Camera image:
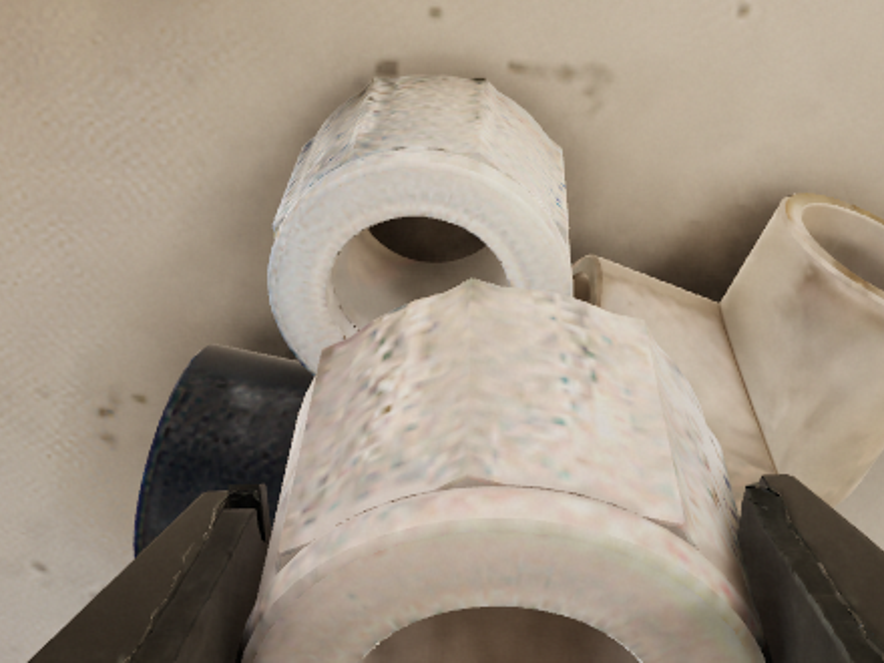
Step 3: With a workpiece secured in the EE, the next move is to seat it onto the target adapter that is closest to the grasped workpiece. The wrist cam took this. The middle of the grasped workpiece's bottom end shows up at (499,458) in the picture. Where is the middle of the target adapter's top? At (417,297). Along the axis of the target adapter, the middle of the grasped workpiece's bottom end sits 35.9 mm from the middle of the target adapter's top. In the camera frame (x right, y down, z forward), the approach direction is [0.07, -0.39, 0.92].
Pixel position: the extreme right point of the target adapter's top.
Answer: (572,310)
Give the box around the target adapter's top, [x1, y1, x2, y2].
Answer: [266, 160, 571, 421]
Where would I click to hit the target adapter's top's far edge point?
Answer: (410,421)
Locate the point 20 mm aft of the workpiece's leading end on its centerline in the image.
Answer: (501,643)
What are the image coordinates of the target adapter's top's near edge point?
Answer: (426,159)
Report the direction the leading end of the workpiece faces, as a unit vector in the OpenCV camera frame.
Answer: [0.05, -0.41, 0.91]
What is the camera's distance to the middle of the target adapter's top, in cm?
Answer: 14.5 cm
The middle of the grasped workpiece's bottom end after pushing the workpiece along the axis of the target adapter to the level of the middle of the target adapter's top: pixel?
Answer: (503,252)
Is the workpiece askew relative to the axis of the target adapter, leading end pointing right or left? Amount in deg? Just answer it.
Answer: Left, 1 deg
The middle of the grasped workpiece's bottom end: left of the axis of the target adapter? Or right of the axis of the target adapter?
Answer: Right
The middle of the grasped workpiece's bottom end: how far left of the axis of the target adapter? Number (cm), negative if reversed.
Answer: -0.99
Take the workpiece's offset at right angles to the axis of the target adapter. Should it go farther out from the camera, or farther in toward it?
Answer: Farther out from the camera, 7.3 mm.
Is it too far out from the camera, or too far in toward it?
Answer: Too far in toward the camera, 7.3 mm.
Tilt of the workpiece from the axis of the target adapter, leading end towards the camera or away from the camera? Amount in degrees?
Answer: Towards, 1 deg
